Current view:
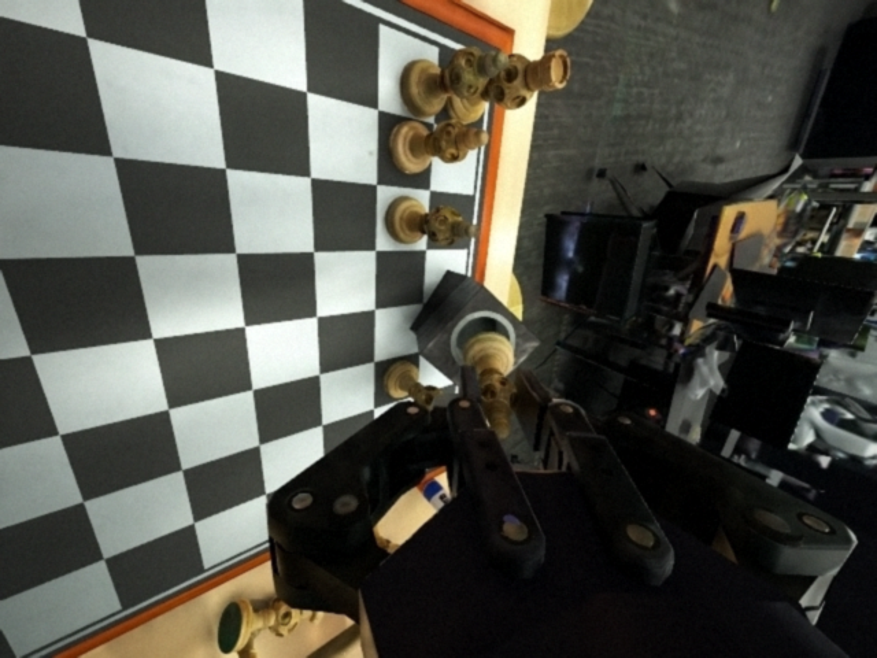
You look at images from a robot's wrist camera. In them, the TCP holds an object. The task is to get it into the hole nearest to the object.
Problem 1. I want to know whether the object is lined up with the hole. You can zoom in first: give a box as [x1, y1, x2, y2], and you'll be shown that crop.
[390, 250, 600, 460]
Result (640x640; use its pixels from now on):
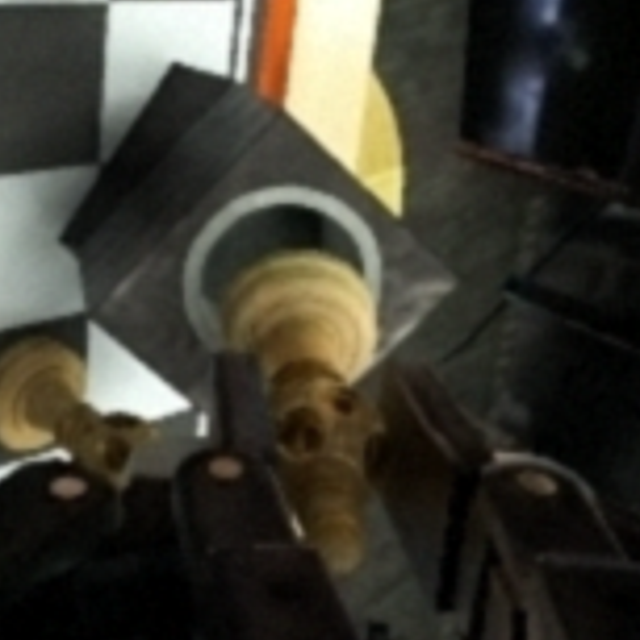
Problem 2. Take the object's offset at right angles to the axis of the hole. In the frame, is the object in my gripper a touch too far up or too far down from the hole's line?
down
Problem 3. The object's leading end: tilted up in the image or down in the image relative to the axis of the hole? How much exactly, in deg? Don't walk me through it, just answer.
9.1° up
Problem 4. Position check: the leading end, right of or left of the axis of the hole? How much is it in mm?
1.2 mm right
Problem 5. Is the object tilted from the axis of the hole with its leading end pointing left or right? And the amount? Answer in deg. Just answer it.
7.7° right
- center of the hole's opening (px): (283, 283)
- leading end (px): (296, 313)
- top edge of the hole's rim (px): (286, 201)
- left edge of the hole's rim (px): (199, 286)
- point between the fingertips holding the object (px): (313, 407)
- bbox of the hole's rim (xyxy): [201, 203, 364, 361]
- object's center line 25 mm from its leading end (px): (310, 381)
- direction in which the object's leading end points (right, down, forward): [0.04, -0.41, 0.91]
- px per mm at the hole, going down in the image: 4.8
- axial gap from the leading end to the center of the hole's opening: 6.2 mm
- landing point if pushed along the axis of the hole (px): (288, 303)
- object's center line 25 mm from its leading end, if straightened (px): (331, 360)
